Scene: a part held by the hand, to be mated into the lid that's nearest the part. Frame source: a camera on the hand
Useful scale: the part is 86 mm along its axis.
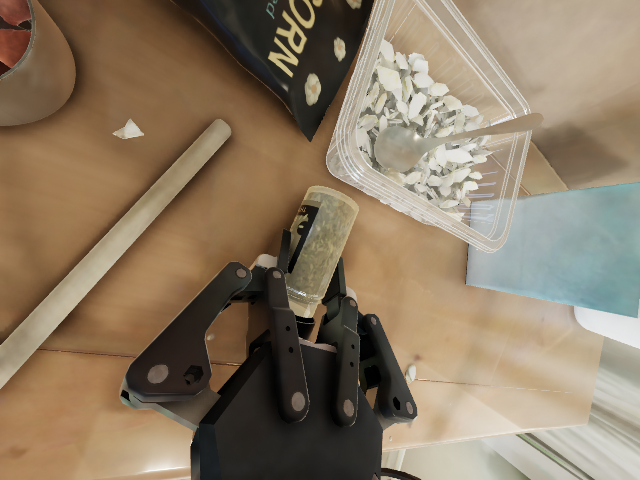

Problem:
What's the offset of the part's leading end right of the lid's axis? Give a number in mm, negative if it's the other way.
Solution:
0.6
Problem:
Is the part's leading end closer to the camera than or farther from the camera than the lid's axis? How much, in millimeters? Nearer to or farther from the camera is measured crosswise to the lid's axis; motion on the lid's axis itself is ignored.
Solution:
Can't tell exactly from this view: probably between 3.0 mm closer and 11.0 mm farther. A closer look or another angle would help.
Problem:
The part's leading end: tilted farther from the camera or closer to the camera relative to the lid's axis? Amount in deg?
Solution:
Farther, 1 degree
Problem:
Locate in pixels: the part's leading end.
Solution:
(288, 305)
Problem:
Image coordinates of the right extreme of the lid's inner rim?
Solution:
(314, 320)
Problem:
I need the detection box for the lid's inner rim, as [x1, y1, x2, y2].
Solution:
[257, 298, 313, 323]
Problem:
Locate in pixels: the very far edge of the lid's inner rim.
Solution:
(288, 304)
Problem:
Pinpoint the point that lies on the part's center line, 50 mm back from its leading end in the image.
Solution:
(315, 241)
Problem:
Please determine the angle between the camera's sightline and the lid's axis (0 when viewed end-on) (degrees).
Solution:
78 degrees
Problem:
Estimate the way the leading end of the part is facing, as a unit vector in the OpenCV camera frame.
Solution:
[-0.38, 0.92, -0.12]
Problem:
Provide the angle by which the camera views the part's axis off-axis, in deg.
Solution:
78 degrees
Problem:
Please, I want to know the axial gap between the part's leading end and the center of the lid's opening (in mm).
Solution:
2.5 mm
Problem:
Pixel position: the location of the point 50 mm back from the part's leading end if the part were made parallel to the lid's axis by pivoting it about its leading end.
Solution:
(314, 241)
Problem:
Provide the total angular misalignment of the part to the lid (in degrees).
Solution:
2 degrees
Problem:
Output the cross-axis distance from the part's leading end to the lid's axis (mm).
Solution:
3.6 mm
